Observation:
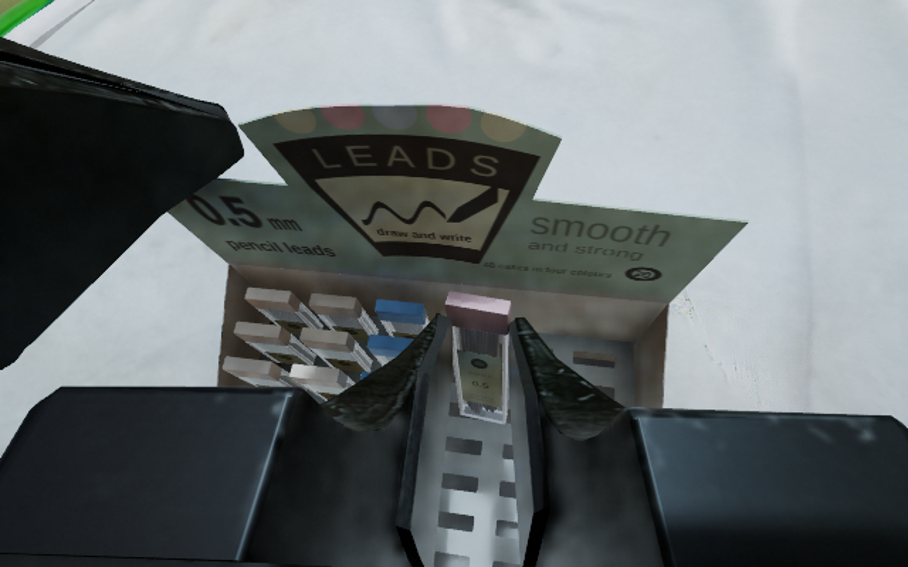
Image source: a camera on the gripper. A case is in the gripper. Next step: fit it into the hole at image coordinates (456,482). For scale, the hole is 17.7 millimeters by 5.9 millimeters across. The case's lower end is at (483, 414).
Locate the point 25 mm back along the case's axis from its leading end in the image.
(482, 384)
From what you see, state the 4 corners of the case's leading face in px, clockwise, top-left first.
(463, 403), (508, 412), (505, 425), (459, 415)
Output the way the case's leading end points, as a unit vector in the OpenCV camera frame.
[0.07, 0.63, 0.78]
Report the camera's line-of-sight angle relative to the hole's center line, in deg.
5.1°
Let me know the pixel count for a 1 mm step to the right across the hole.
2.5
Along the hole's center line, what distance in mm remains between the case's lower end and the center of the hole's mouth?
Hard to tell from nearly end-on: probably 9 to 32 mm. A side view would help.
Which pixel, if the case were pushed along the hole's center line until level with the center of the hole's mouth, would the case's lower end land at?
(484, 419)
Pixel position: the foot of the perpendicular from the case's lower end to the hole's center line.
(453, 480)
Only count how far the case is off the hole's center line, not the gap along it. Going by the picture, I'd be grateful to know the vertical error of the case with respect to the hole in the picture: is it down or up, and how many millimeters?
Up, 24.2 mm
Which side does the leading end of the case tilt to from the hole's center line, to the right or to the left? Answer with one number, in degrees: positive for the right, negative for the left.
-0.4
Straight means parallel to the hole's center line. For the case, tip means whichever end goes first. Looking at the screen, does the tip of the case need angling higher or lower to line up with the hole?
Higher
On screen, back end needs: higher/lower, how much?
Lower, 14.9°
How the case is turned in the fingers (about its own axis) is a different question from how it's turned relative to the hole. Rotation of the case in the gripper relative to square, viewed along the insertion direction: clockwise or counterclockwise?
Clockwise
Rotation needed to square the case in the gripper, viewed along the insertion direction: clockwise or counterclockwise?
Counterclockwise
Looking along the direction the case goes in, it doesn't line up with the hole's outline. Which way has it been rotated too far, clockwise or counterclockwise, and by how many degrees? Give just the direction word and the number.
clockwise 6.1
